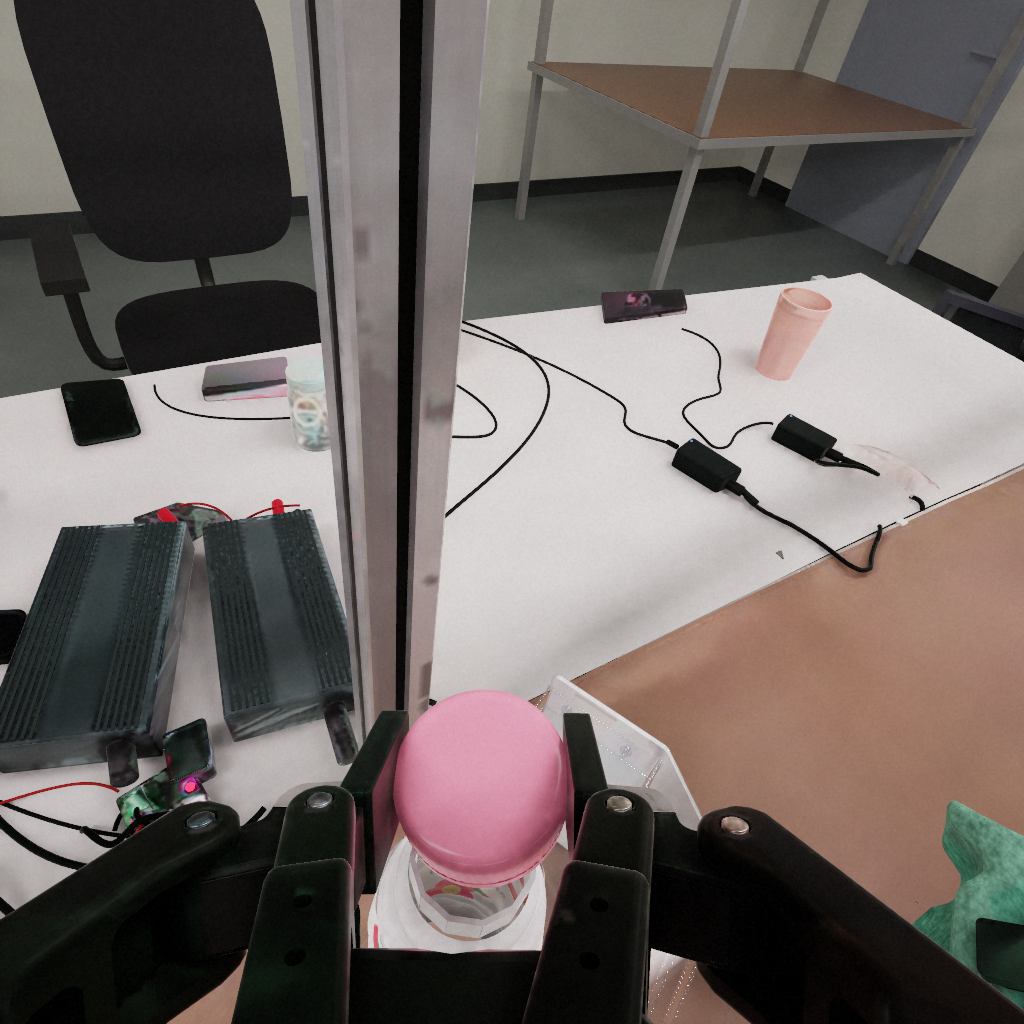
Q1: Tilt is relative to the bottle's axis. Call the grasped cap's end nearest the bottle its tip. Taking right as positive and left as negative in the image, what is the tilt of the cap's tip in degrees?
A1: 7°
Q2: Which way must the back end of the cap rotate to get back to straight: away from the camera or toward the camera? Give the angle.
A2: Away from the camera, 7°
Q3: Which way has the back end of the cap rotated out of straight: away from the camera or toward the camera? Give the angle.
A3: Toward the camera, 7°
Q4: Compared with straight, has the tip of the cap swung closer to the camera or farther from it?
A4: farther
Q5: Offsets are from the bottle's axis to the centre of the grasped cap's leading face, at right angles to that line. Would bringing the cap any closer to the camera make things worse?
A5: No
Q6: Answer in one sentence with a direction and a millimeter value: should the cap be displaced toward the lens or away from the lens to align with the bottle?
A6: It should be displaced 4 mm toward the lens.
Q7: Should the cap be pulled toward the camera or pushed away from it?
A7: pulled
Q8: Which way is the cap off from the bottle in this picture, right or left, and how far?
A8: Left, 1 mm
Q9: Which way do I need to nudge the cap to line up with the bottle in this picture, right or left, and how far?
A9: Right, 1 mm
